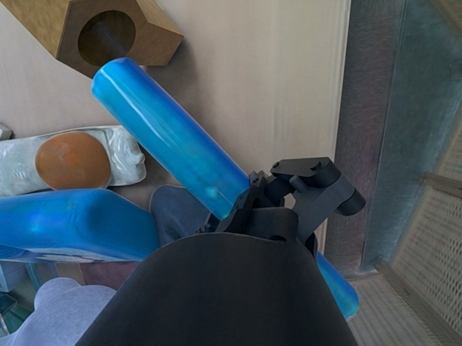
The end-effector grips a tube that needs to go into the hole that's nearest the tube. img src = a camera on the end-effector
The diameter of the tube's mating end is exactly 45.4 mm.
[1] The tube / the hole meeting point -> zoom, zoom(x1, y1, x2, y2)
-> zoom(20, 0, 290, 270)
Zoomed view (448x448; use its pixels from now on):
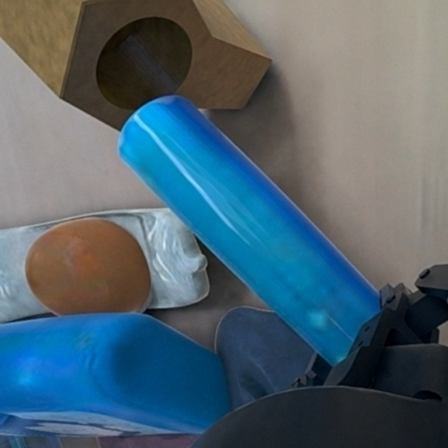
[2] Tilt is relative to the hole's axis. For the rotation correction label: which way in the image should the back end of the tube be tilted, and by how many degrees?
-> Left, 2°
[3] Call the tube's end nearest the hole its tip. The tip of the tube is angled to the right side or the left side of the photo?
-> It is angled to the left side.
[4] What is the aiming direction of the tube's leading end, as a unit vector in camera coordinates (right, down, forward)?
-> [-0.69, -0.71, -0.14]
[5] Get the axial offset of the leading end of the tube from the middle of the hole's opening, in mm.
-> 22.3
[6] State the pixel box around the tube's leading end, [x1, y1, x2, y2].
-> [116, 94, 193, 165]
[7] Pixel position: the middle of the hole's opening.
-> (148, 68)
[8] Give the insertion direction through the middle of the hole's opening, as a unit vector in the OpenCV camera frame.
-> [-0.66, -0.74, -0.13]
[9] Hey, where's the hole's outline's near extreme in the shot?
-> (118, 30)
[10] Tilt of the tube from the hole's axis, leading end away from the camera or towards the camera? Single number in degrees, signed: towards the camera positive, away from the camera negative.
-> 0
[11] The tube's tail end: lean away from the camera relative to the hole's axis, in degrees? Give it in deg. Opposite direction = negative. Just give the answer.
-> 0
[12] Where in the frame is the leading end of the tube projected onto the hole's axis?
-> (182, 106)
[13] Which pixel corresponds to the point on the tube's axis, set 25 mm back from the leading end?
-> (196, 170)
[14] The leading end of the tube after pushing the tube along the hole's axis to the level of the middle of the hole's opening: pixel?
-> (123, 94)
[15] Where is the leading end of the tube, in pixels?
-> (157, 131)
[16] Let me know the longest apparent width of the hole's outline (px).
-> 105
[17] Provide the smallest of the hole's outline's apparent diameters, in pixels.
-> 84
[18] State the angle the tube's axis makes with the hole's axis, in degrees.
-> 2
